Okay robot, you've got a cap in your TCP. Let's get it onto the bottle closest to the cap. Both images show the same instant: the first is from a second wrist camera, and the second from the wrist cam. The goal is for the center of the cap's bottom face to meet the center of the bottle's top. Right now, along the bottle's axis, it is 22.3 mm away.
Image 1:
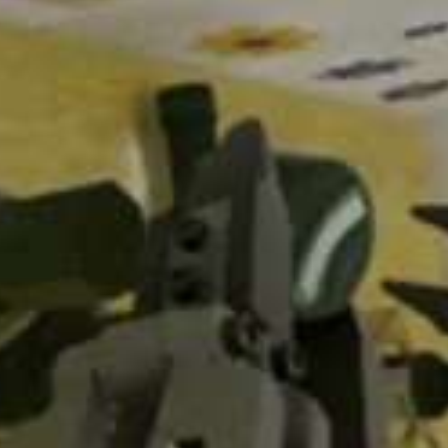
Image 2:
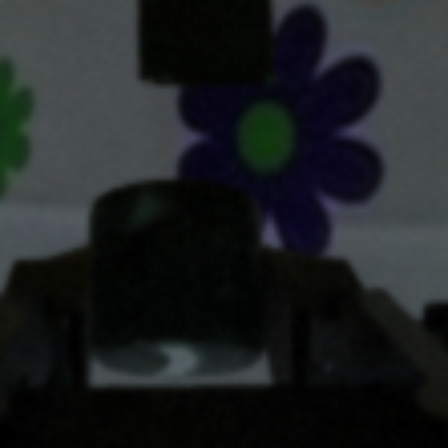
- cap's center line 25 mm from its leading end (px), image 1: [316, 237]

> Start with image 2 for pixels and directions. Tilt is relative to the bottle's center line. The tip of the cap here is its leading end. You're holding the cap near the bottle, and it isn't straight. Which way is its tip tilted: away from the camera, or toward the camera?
away

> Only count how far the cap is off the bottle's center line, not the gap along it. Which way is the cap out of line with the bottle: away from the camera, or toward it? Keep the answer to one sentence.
It is out of line away from the camera.

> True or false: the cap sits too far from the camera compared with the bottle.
True
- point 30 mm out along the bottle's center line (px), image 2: [212, 246]
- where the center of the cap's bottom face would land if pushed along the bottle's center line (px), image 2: [171, 84]
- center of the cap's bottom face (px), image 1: [223, 220]
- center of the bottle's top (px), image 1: [111, 238]
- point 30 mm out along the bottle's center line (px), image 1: [231, 217]
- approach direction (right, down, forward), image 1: [-0.87, 0.14, 0.46]
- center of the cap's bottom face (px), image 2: [174, 203]
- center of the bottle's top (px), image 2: [208, 81]
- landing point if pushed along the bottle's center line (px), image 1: [138, 235]

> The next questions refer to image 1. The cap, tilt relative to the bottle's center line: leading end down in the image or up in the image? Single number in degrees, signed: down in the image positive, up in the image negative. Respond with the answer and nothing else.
-14
